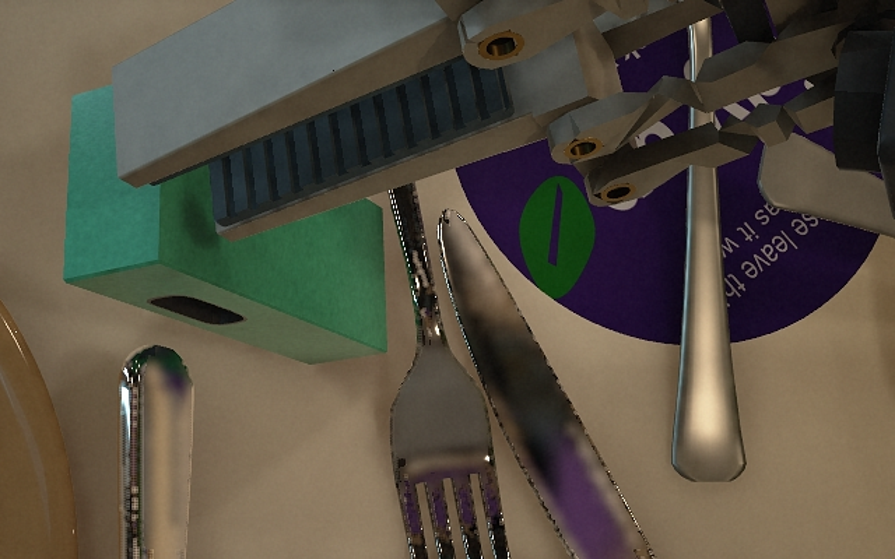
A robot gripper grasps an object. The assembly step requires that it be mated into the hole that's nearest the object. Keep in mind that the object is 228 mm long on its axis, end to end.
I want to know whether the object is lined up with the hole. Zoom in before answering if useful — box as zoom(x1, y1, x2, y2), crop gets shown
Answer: zoom(0, 179, 380, 559)
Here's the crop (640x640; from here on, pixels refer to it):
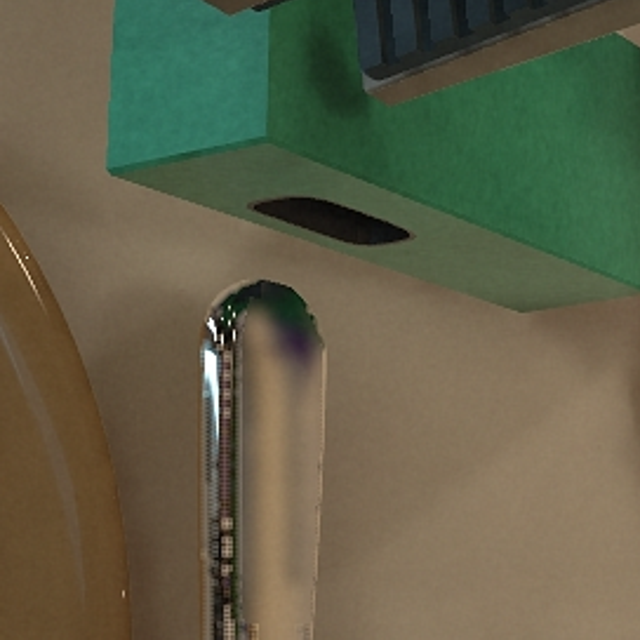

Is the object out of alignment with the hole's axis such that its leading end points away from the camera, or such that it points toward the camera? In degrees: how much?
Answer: 1° toward

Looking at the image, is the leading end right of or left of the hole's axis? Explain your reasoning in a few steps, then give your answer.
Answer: Leading end at x=267, y=284, hole at x=336, y=221
Gap along the axis ≈ 7.0 mm
Pushed straight in, it lands at x=268, y=226
Its miss has a component of 67.7 px left
Scale that way ≈ 8.73 px/mm
Offset = 67.7 / 8.73 = 7.8 mm
Answer: Left
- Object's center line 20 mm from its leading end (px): x=262, y=456
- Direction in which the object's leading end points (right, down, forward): [-0.04, -0.96, 0.27]
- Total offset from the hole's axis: 8.2 mm
